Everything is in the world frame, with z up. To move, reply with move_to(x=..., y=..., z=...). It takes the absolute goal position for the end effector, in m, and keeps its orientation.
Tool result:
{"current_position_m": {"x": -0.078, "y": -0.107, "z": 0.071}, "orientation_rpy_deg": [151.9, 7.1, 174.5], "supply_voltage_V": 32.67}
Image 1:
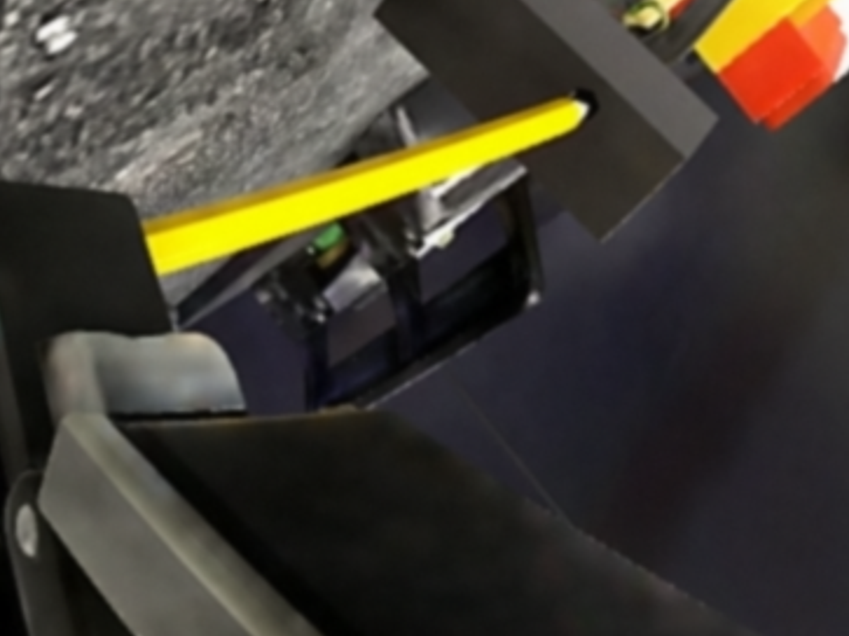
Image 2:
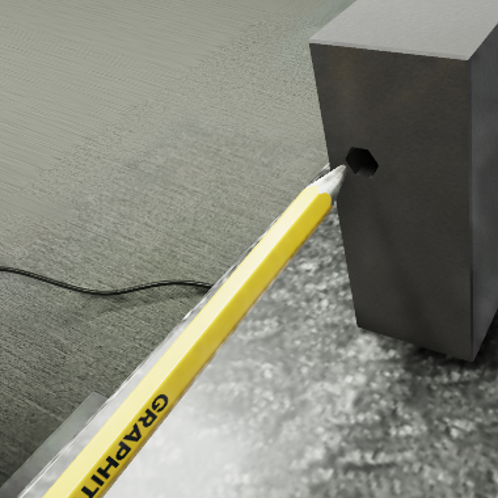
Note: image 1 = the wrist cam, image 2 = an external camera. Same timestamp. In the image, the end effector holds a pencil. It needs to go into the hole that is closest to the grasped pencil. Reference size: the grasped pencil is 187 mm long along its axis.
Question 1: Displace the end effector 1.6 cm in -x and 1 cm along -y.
move_to(x=-0.094, y=-0.117, z=0.071)

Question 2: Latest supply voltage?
32.67 V
